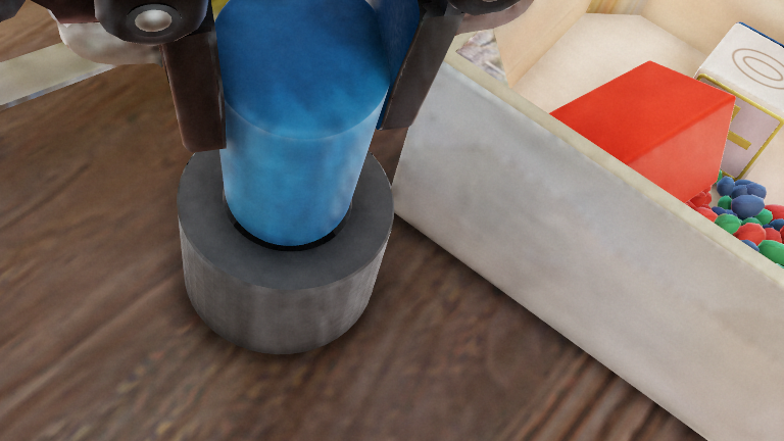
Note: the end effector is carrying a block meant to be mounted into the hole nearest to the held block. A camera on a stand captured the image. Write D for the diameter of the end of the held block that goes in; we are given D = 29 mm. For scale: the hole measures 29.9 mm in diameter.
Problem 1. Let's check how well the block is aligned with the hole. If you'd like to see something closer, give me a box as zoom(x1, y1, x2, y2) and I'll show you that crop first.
zoom(80, 0, 500, 420)
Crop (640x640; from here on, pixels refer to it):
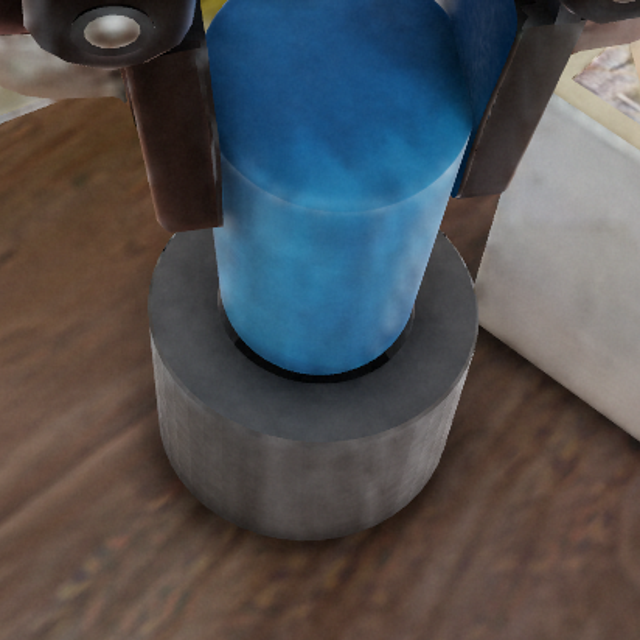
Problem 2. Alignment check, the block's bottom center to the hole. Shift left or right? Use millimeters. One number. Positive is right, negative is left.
+0.1
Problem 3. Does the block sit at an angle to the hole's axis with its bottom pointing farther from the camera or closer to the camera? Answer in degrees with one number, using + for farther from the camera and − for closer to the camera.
+16
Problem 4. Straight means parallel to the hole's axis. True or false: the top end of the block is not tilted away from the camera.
True
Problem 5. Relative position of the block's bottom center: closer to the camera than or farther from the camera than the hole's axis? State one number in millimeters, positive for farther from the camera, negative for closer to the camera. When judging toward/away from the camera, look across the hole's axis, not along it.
-0.3
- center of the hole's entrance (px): (317, 299)
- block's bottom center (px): (318, 283)
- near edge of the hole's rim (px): (309, 383)
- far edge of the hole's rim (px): (325, 223)
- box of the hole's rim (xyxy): [218, 223, 414, 383]
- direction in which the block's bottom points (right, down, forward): [-0.16, 0.31, 0.94]
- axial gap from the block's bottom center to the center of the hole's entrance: 4.7 mm
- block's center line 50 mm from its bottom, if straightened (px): (345, 26)
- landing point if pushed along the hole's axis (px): (317, 301)
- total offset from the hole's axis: 0.3 mm
